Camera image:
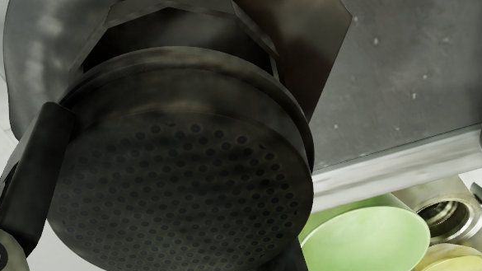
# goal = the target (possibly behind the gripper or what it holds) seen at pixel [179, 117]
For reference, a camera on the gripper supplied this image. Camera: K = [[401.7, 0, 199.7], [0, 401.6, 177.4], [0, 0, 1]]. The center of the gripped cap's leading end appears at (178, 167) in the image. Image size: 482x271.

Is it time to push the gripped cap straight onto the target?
Not yet. Swing the gripped cap's back end 5.7° toward the camera, pivoting on its leading end. Shift the gripped cap 11 mm toward the camera. Then slide it straight on.
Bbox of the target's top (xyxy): [67, 0, 289, 199]
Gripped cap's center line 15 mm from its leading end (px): (179, 207)
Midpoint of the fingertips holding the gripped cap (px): (168, 180)
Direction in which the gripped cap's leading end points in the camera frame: [-0.04, -0.71, 0.70]
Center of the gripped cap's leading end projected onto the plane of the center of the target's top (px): (178, 148)
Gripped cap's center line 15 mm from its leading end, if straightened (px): (179, 203)
